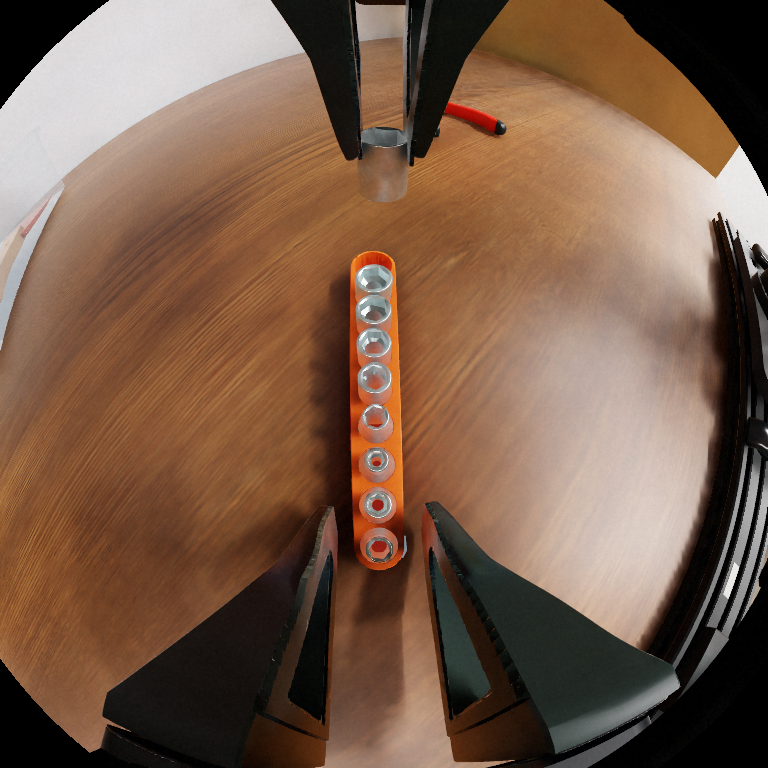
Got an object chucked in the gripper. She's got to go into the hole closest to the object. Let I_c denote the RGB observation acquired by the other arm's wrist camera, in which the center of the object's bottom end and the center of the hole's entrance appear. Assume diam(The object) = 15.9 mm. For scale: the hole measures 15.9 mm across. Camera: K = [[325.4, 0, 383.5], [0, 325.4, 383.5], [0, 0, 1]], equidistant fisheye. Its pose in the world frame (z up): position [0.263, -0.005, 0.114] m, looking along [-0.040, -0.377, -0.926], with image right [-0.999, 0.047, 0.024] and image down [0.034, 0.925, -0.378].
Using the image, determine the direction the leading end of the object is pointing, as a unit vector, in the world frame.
[0.01, -0.01, -1.00]
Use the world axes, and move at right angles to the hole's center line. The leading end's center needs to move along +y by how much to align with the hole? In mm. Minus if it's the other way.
-2.4
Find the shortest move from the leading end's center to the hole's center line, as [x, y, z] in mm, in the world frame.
[3.1, -2.4, 0.0]
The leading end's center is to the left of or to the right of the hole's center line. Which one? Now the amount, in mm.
right, 3.2 mm
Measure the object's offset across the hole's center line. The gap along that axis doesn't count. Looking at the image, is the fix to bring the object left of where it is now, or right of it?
The fix is to bring it left.
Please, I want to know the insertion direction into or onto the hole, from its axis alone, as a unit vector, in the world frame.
[0.00, 0.00, -1.00]
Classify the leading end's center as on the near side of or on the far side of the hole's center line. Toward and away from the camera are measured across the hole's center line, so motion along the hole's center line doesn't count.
near side
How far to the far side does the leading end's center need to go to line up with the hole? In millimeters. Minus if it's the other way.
2.3
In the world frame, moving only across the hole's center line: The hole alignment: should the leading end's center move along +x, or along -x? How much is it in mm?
+x, 3.1 mm
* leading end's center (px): x=382, y=190
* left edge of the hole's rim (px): x=353, y=265
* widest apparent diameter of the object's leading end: 49 px
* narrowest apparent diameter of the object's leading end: 26 px
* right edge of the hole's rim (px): x=392, y=265
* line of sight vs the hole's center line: 43°
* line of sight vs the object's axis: 56°
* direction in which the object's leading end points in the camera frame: [-0.03, 0.37, 0.93]
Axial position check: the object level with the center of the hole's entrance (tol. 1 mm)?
no
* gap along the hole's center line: 39.8 mm
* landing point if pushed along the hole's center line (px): x=380, y=268
